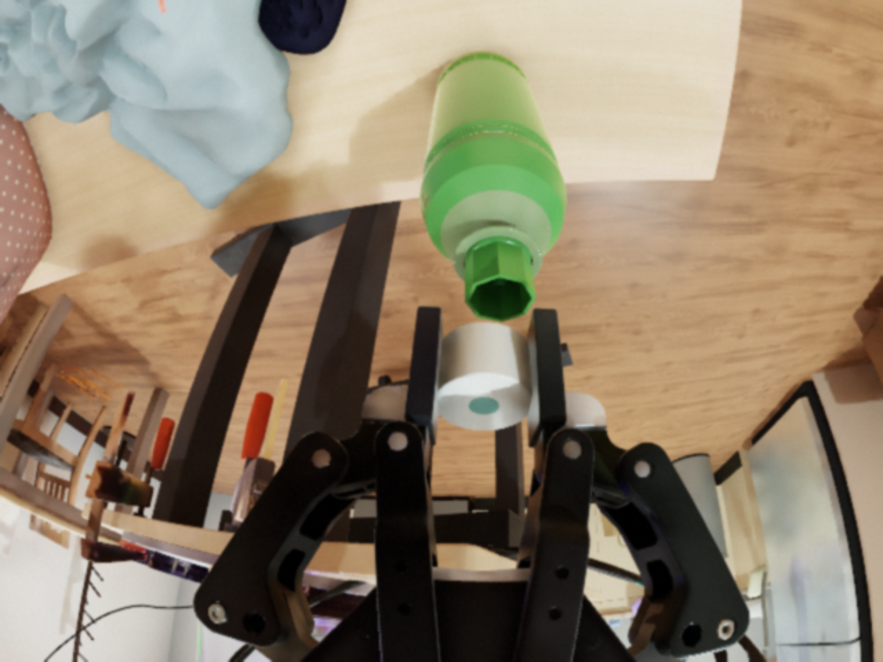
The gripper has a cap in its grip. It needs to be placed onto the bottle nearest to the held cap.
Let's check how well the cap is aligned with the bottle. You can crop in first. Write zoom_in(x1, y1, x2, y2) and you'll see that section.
zoom_in(410, 260, 610, 460)
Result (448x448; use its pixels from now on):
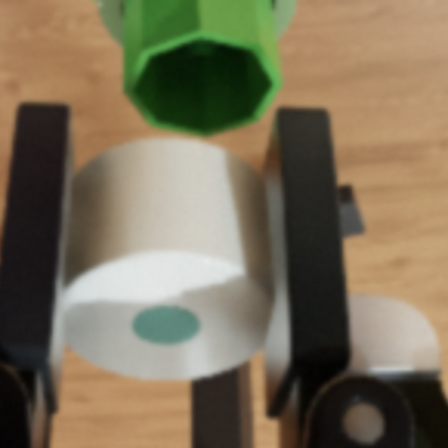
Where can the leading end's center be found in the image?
(167, 207)
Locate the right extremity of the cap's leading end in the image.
(270, 204)
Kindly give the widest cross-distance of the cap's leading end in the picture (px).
205
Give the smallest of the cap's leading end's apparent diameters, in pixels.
135
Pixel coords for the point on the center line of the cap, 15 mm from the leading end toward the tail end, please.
(166, 291)
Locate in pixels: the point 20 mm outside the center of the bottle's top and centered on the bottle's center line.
(209, 193)
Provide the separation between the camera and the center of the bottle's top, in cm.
14.8 cm
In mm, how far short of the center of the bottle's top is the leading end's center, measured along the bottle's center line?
19.5 mm
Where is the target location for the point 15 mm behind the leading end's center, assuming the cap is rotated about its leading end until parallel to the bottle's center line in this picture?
(168, 297)
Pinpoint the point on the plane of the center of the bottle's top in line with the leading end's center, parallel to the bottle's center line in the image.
(164, 105)
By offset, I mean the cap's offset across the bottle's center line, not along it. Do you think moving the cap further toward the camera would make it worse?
No
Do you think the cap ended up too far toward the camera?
No
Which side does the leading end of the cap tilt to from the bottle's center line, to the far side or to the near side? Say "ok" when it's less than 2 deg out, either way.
Far side
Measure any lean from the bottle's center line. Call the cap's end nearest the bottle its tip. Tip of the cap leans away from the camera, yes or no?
Yes
